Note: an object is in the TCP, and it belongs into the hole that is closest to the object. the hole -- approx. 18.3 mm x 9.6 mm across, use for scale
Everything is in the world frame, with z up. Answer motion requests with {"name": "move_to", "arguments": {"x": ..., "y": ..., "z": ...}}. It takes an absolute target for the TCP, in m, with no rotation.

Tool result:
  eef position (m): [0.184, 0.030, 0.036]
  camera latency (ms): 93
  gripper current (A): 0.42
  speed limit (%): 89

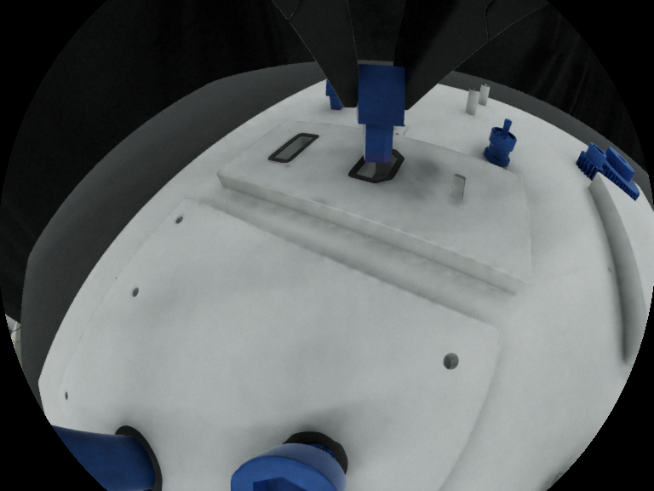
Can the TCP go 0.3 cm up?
{"name": "move_to", "arguments": {"x": 0.184, "y": 0.030, "z": 0.039}}
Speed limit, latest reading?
89%
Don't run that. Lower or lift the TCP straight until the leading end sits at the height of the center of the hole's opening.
{"name": "move_to", "arguments": {"x": 0.184, "y": 0.030, "z": 0.031}}
